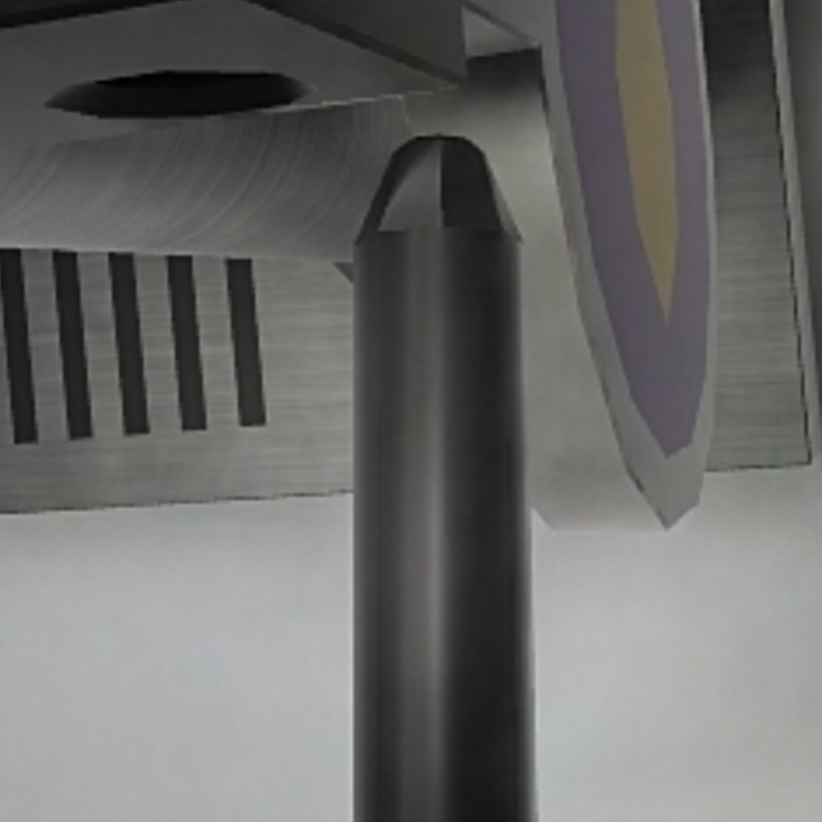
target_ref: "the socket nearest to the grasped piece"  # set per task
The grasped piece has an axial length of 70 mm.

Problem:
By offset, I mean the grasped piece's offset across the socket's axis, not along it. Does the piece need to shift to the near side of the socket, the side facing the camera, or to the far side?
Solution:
near

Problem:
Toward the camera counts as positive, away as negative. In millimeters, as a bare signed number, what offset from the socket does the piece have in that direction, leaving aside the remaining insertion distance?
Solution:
-1.2

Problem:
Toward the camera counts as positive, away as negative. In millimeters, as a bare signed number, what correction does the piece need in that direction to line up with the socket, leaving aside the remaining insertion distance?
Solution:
1.2

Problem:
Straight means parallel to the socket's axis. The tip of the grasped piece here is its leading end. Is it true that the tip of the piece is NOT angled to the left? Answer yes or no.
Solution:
yes

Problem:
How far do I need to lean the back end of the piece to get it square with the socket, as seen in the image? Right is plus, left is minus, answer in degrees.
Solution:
5°

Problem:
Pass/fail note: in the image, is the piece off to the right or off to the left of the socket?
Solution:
Off to the right

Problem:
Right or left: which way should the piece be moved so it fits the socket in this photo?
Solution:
left

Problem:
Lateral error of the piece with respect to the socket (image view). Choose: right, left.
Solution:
Right

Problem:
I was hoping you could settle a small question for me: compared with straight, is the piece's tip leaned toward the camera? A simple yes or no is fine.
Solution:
No

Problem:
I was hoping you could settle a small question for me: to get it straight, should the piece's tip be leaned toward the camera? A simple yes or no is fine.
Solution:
Yes
